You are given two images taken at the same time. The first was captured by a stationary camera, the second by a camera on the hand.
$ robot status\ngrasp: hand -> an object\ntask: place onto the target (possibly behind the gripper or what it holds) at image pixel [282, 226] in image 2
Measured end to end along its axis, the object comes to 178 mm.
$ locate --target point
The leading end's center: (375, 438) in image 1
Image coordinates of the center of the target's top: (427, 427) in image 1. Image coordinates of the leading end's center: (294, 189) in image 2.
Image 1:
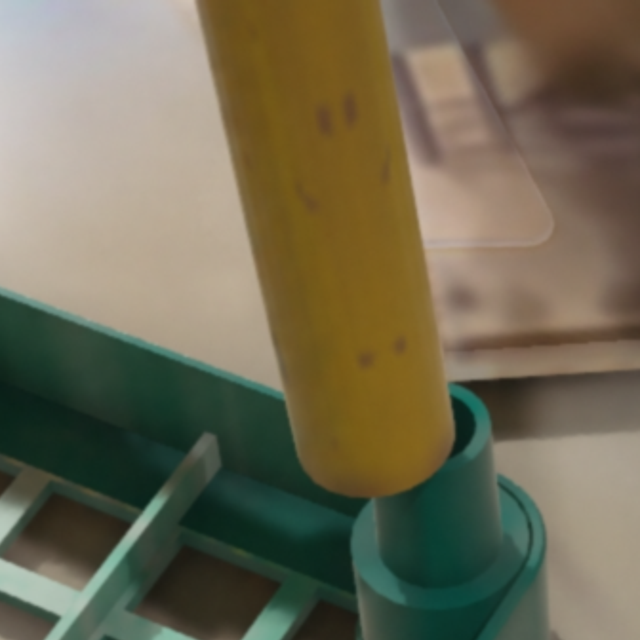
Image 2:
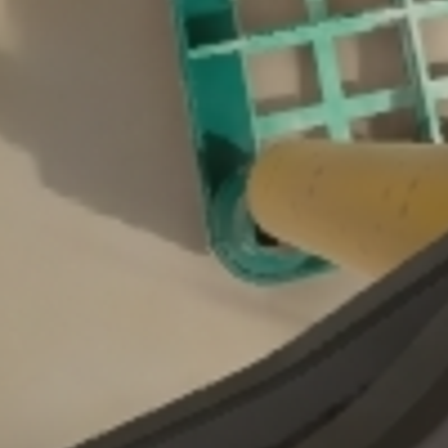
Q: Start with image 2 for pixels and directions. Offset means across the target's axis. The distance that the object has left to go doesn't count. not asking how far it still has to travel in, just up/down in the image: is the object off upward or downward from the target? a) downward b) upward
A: b

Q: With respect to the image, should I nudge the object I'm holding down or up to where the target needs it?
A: down

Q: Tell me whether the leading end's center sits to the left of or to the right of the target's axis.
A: right

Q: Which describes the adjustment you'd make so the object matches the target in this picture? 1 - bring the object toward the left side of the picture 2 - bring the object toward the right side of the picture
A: 1

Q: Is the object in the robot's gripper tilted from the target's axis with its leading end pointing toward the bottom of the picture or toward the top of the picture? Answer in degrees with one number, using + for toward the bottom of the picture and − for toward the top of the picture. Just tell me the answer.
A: 0

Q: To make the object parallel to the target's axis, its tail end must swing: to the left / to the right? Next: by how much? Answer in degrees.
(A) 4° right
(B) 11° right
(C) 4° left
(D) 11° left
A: C

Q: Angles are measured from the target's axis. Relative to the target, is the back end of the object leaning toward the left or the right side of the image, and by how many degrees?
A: Toward the right side, 4 degrees

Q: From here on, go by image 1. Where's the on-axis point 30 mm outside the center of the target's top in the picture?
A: (410, 258)

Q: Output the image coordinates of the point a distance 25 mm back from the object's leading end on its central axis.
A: (346, 293)

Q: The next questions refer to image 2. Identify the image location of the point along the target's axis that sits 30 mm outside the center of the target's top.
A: (302, 239)

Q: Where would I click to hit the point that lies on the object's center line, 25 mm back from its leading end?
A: (321, 195)

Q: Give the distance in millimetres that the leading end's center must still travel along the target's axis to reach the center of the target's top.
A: 3.1 mm

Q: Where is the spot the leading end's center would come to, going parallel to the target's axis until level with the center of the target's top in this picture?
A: (292, 188)

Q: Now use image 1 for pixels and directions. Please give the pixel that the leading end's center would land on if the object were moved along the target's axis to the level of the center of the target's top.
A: (378, 455)
